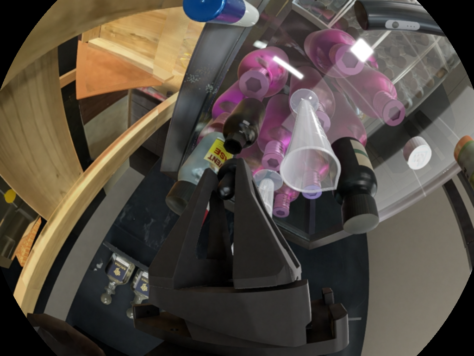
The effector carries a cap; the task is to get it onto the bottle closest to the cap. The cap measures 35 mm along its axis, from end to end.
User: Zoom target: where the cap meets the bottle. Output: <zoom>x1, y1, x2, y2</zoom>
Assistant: <zoom>200, 130, 310, 240</zoom>
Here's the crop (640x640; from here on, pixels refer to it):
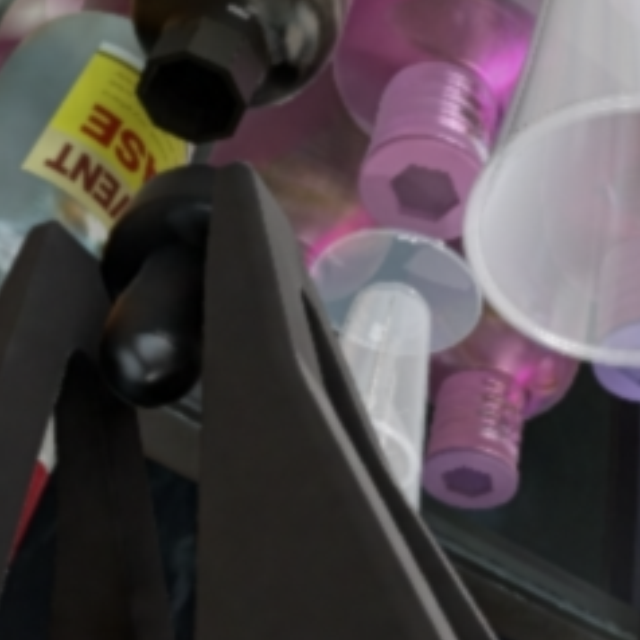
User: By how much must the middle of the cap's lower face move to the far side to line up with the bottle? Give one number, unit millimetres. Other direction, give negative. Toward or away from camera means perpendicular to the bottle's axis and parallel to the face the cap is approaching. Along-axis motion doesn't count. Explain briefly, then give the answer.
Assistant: Leading end at (203, 239), bottle at (189, 99)
Gap along the axis ≈ 22.4 mm
Pushed straight on, it lands at (247, 136)
Its miss has a component of 9.7 px to the far side
Scale that way ≈ 5.17 px/mm
Offset = 9.7 / 5.17 = 1.9 mm
Answer: -1.9
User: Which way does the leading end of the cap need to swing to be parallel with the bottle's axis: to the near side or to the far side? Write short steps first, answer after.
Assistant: If it were straight, the cap would be seen about 47° from end-on
It's seen about 26° from end-on
Its back end leans 47 - 26 = 21° to the near side, so its leading end points to the far side
Answer: Near side
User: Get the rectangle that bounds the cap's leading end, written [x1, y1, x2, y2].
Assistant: [122, 161, 286, 313]
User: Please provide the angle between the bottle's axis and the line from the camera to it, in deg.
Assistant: 41
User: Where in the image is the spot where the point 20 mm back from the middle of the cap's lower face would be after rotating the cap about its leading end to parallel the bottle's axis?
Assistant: (155, 354)
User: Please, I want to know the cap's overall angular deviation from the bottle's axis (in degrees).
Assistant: 21
